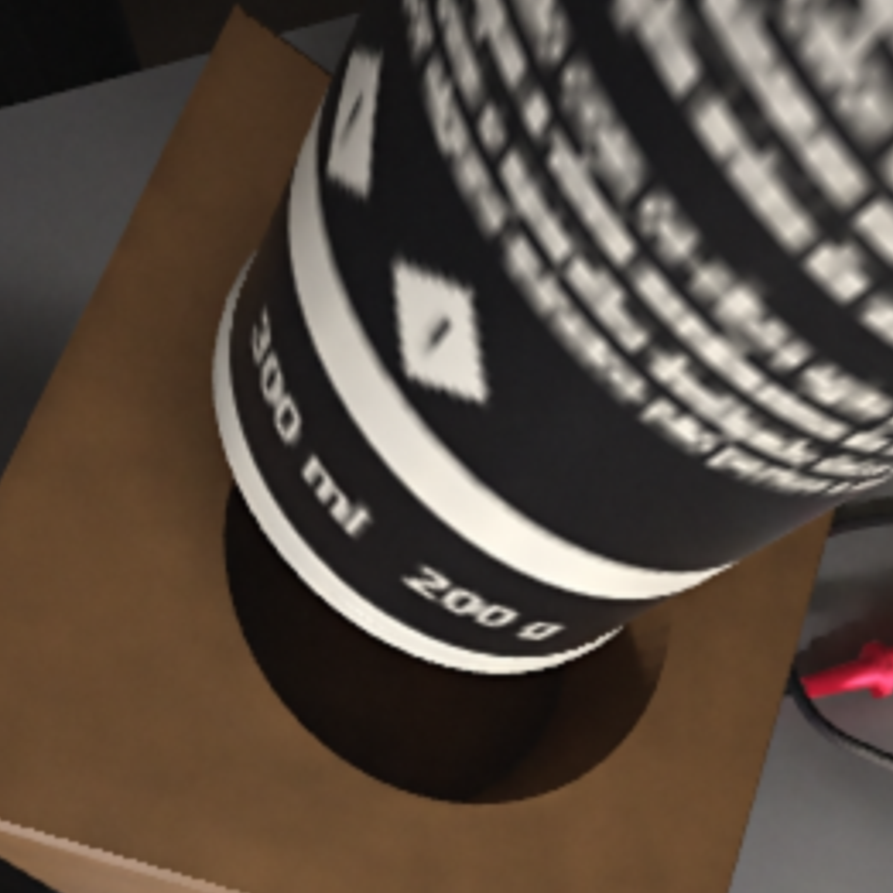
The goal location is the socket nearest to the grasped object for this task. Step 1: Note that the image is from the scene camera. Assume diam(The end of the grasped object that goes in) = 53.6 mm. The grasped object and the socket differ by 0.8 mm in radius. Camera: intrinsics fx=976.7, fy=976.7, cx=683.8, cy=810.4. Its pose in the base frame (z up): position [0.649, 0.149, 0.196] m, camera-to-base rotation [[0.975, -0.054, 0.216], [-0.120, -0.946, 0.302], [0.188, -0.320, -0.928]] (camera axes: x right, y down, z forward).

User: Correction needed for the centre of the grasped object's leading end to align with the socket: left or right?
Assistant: Right
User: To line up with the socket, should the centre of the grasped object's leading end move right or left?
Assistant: Right
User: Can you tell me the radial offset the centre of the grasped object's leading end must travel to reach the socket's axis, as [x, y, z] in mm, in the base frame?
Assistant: [2.2, -12.4, -4.8]
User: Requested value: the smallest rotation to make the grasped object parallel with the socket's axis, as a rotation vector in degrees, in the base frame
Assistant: [7, -4, -4]
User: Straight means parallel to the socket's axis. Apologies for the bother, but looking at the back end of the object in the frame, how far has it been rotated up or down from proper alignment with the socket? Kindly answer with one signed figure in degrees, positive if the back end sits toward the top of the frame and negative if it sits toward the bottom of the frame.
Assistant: +8°
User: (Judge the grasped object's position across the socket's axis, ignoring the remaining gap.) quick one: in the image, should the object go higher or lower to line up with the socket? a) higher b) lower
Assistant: b
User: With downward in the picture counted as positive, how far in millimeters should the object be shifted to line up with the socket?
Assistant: +13.1 mm
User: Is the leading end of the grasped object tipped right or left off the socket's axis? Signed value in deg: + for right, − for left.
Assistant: -5
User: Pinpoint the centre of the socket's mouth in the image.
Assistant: [476, 574]
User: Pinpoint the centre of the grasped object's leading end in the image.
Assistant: [463, 449]
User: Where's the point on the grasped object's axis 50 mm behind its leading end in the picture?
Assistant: [749, 147]
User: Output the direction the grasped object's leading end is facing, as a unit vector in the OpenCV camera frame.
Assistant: [-0.60, 0.16, 0.78]
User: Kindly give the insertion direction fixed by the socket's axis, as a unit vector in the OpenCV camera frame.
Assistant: [-0.54, 0.03, 0.84]
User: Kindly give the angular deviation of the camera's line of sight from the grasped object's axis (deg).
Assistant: 38 degrees
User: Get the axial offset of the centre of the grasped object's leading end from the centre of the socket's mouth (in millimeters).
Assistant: 4.1 mm
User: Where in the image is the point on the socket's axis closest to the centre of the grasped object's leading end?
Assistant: [489, 565]
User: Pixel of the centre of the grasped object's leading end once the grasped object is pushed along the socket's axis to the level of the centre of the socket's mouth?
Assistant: [451, 461]
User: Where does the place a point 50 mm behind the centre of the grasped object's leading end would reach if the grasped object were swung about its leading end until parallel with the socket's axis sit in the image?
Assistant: [708, 209]
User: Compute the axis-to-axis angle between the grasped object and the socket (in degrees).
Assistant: 9 degrees
